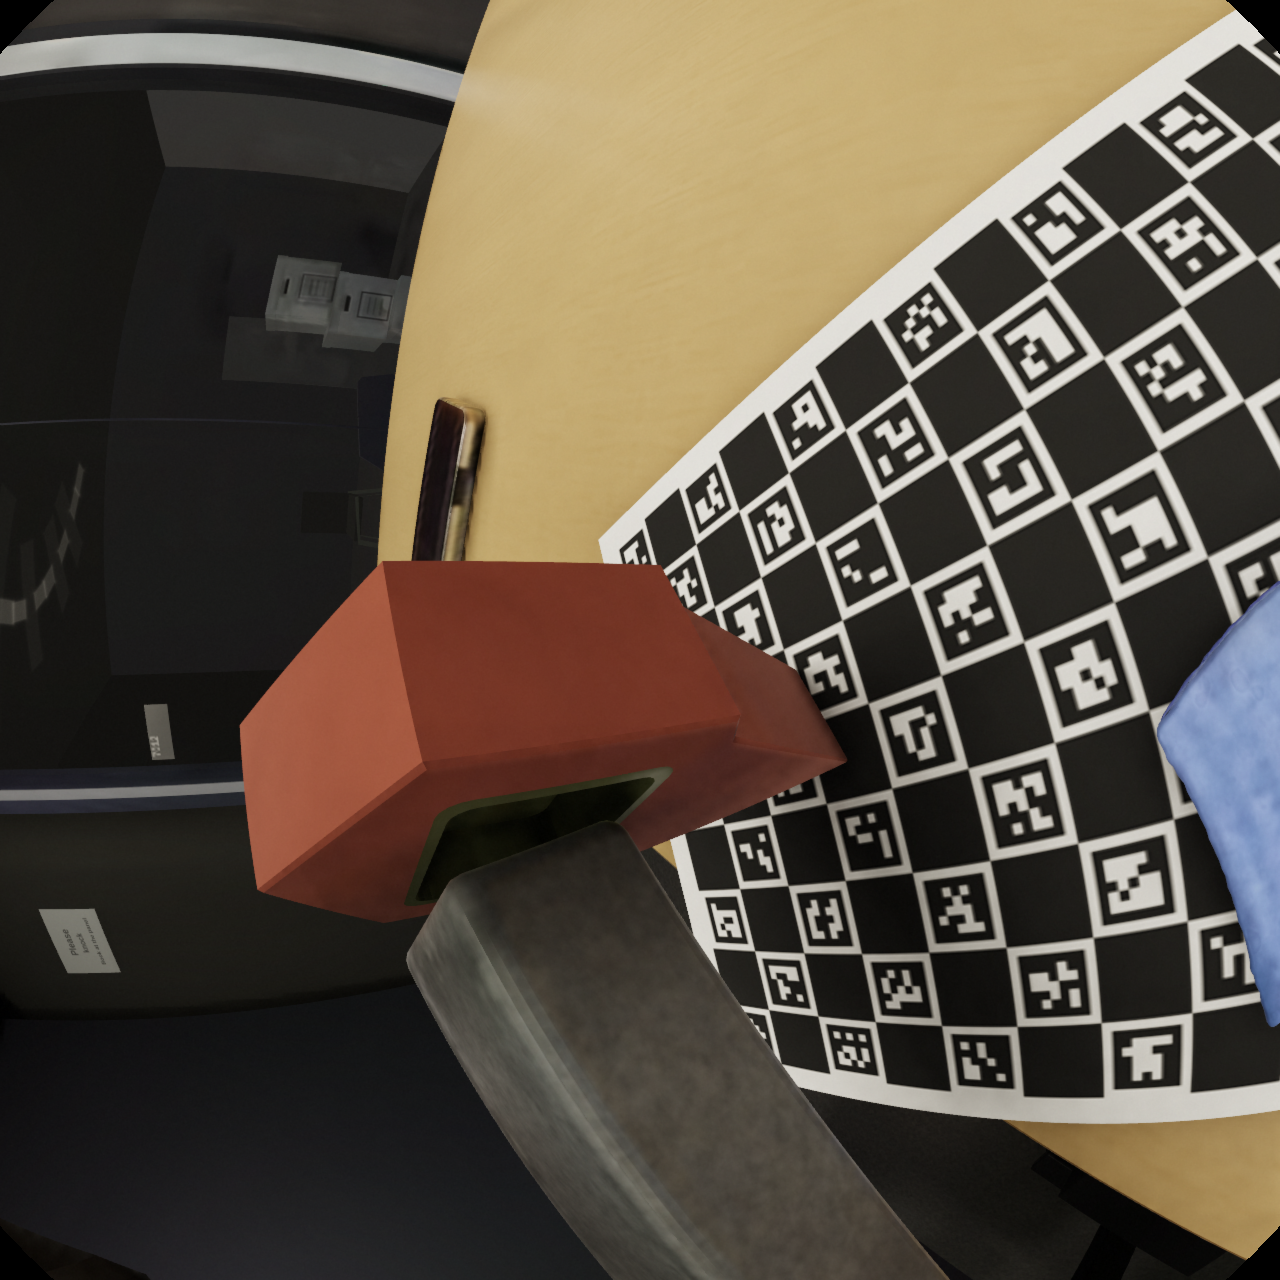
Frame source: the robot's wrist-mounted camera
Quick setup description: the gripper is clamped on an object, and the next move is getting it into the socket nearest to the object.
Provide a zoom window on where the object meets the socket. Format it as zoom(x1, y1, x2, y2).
zoom(190, 570, 900, 1280)
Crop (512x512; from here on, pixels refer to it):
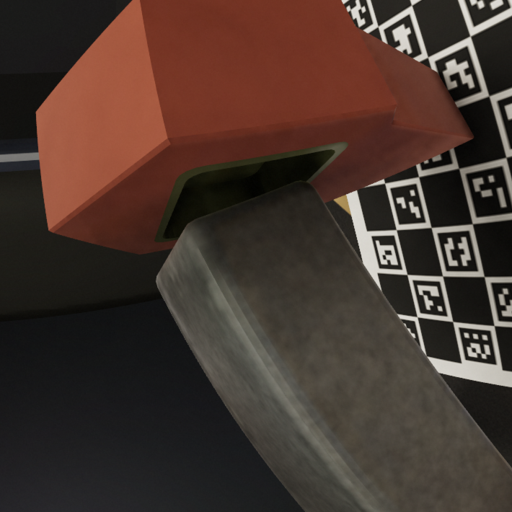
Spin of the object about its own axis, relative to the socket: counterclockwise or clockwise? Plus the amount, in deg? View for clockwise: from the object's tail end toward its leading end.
Clockwise, 3 degrees
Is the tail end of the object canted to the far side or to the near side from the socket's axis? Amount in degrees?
Far side, 1 degree
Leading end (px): (220, 231)
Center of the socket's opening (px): (238, 202)
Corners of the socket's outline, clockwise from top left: (188, 174), (342, 145), (268, 217), (160, 240)
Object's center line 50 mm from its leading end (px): (342, 425)
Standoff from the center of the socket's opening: 5.3 mm
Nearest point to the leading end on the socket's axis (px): (246, 224)
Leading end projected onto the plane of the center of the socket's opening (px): (213, 209)
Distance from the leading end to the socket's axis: 5.9 mm
